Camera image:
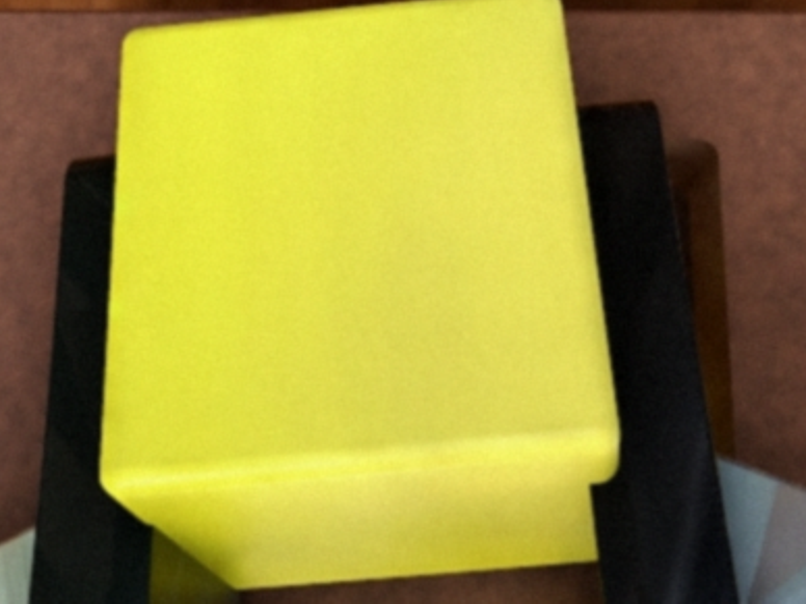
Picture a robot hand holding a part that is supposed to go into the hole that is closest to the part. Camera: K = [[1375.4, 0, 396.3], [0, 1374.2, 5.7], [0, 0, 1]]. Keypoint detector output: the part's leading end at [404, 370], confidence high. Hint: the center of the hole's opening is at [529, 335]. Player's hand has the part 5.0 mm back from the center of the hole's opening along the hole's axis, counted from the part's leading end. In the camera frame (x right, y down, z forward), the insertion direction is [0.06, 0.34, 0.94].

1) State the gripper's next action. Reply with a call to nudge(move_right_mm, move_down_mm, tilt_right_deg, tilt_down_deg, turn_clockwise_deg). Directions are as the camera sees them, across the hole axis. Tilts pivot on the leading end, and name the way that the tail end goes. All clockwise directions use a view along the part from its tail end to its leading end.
nudge(9.8, -3.2, 3, 13, 5)
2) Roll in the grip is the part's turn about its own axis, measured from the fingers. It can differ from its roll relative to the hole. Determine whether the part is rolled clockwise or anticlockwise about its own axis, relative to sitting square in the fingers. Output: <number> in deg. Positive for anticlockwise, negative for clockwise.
0
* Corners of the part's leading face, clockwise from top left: [222, 208], [569, 176], [620, 564], [214, 594]
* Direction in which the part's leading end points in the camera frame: [0.11, 0.54, 0.83]
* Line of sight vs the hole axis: 7°
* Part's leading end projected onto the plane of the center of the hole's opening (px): [407, 376]
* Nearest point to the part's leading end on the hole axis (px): [531, 327]
